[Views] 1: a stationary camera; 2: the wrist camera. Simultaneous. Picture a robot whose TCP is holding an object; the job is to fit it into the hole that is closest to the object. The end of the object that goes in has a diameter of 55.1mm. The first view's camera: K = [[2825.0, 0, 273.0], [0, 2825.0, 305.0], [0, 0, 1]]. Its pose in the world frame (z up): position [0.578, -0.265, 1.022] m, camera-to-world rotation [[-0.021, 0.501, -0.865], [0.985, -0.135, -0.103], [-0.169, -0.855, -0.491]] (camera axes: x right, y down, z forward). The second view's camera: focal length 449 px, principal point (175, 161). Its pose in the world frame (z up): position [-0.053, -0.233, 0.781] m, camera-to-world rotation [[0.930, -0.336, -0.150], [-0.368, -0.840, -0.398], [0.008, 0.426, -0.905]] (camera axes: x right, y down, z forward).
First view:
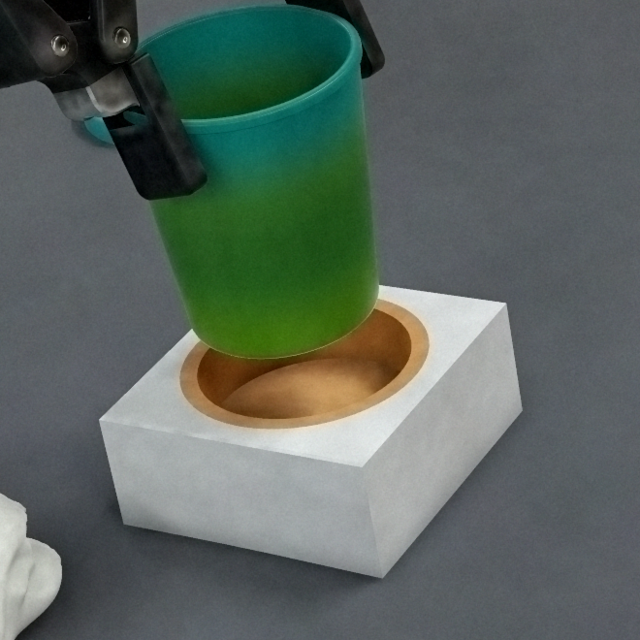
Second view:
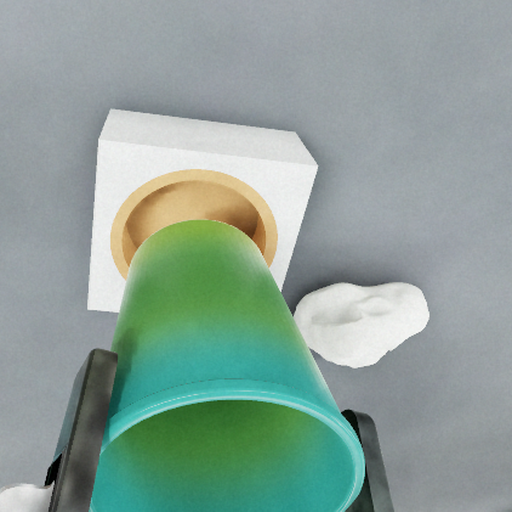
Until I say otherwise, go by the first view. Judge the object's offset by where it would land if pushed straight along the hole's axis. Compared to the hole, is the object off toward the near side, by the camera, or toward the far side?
Toward the far side, 0.8 mm.
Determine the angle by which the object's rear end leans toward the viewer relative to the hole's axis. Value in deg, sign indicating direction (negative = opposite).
1
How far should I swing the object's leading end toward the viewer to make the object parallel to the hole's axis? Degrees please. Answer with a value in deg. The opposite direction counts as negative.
1
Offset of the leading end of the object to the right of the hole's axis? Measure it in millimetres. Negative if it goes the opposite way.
-2.3
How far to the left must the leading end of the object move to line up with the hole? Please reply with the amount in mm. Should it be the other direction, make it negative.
-2.3
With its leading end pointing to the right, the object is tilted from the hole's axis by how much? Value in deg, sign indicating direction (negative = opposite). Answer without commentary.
1
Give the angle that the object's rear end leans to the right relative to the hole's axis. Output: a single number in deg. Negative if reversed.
-1
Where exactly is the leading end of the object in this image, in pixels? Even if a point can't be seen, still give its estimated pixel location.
(285, 310)
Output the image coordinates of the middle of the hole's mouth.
(303, 359)
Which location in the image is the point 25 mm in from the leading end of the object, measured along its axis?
(269, 231)
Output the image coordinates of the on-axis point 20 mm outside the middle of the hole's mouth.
(291, 296)
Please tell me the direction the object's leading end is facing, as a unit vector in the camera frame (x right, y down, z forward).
[0.18, 0.84, 0.51]
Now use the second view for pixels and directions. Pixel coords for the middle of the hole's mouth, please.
(193, 244)
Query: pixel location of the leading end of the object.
(196, 274)
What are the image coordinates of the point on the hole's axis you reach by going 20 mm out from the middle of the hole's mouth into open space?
(196, 276)
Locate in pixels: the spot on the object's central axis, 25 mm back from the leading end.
(202, 322)
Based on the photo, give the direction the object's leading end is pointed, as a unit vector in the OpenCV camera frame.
[-0.03, -0.43, 0.90]
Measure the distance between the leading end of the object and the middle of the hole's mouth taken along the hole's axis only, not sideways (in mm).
15.9
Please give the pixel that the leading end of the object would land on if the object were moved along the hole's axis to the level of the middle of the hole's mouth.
(194, 249)
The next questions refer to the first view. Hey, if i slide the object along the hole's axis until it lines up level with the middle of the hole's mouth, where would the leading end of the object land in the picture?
(295, 359)
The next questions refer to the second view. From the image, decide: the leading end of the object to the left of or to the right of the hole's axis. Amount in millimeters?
0.2 mm right
